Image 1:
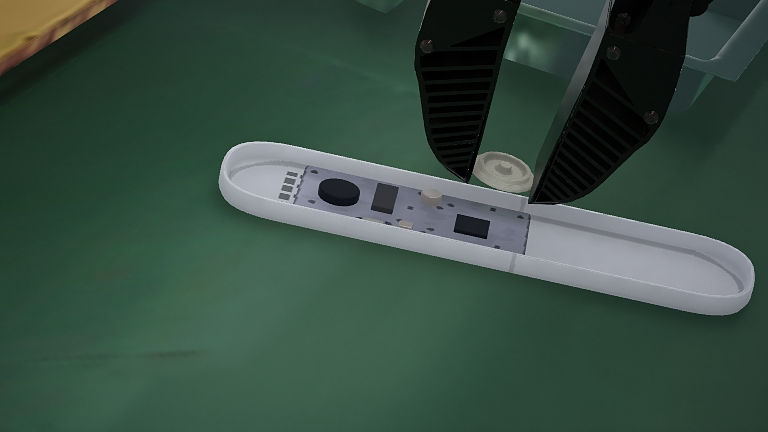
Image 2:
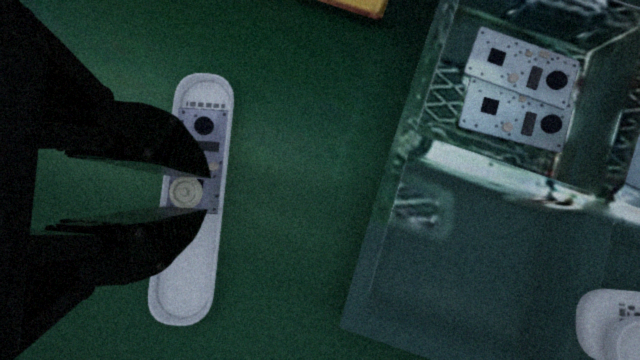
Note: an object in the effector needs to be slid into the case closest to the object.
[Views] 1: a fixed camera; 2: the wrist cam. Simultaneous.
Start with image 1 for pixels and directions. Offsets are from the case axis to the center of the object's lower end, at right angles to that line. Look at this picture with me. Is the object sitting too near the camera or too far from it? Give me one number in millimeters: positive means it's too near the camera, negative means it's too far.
-2 mm
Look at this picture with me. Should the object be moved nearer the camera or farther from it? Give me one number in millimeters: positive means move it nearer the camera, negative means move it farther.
+2 mm
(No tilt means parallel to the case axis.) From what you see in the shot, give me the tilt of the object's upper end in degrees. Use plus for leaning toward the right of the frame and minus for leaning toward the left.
6°
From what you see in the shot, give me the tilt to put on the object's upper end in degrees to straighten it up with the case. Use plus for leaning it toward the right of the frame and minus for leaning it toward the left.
-6°
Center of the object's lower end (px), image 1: (502, 174)
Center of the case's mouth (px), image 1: (488, 218)
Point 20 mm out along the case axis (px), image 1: (502, 155)
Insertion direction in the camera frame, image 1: [-0.18, 0.87, 0.46]
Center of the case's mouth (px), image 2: (192, 192)
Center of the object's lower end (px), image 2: (186, 192)
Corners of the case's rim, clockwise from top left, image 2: (179, 74), (232, 78), (206, 323), (146, 319)
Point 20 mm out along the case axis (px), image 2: (177, 188)
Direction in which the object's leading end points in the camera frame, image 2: [0.02, 0.05, 1.00]
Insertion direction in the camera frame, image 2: [-0.01, 0.14, 0.99]
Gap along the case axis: 13 mm
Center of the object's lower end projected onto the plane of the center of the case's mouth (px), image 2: (195, 194)
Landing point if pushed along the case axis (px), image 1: (492, 216)
